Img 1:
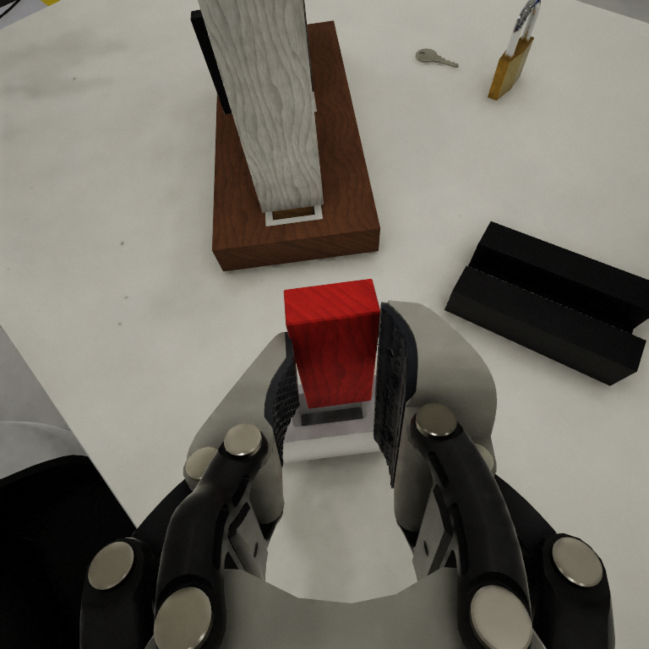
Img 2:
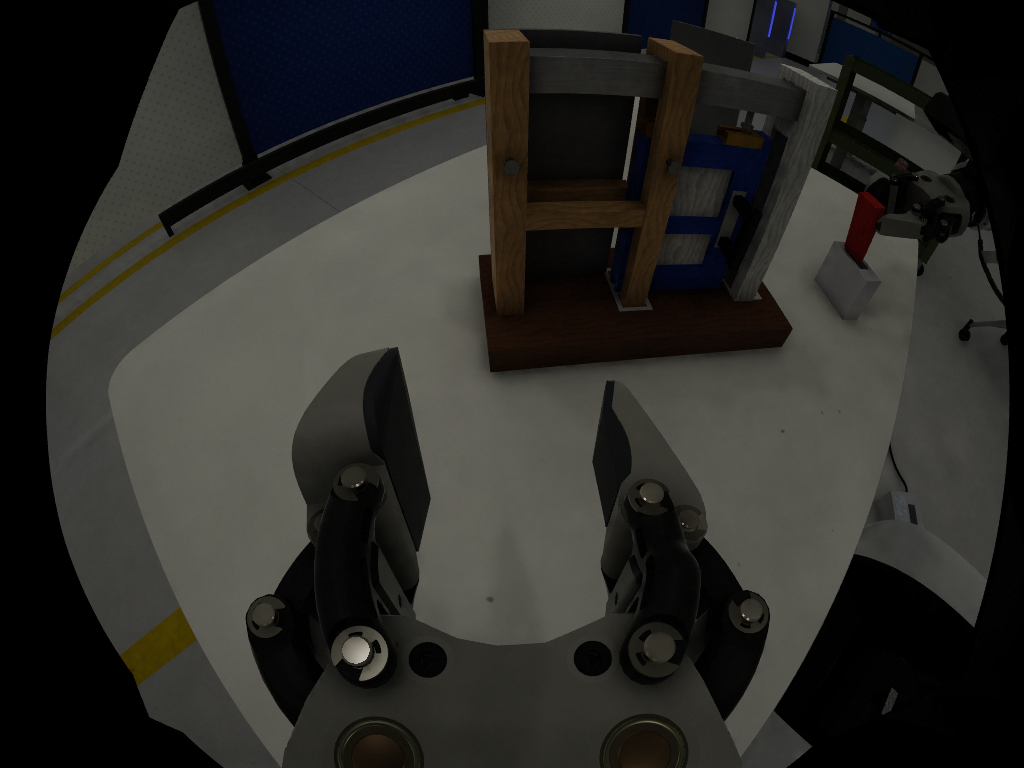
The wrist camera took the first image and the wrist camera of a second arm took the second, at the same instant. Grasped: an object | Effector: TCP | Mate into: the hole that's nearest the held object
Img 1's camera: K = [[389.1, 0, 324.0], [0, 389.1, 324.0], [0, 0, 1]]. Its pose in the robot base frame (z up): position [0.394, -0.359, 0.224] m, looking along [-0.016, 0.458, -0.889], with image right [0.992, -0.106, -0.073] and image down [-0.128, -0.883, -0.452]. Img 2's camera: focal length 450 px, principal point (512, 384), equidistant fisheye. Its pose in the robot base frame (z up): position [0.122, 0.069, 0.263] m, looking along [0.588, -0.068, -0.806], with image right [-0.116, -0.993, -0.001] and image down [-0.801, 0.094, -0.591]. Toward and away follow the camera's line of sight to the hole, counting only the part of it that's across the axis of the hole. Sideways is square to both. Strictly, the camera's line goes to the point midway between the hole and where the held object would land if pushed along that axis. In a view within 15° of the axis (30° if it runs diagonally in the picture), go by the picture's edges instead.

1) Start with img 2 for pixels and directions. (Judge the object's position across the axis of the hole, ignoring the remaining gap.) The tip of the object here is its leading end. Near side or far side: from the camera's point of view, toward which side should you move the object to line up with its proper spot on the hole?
Near side
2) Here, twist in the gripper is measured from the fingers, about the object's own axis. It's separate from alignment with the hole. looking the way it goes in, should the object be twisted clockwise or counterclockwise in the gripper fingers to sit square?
clockwise
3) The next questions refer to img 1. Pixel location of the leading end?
(339, 400)
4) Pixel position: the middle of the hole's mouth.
(328, 406)
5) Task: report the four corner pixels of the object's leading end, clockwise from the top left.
(307, 398), (369, 390), (371, 401), (308, 409)
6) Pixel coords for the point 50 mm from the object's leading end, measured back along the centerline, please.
(333, 334)
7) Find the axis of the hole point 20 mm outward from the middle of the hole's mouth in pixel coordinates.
(325, 392)
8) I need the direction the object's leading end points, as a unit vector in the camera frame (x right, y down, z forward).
[0.07, 0.60, 0.80]
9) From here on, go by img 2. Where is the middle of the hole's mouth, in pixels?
(856, 258)
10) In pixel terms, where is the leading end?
(852, 254)
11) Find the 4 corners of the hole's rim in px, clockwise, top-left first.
(843, 248), (851, 248), (869, 269), (860, 269)
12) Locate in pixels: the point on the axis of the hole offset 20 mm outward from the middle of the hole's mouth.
(864, 243)
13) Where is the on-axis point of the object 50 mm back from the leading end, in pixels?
(867, 215)
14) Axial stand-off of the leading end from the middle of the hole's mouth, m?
0.0009 m
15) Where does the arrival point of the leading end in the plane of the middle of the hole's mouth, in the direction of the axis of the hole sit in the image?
(852, 255)
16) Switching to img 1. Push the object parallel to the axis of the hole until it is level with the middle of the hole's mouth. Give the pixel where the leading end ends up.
(339, 400)
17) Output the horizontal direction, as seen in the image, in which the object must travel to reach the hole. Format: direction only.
left
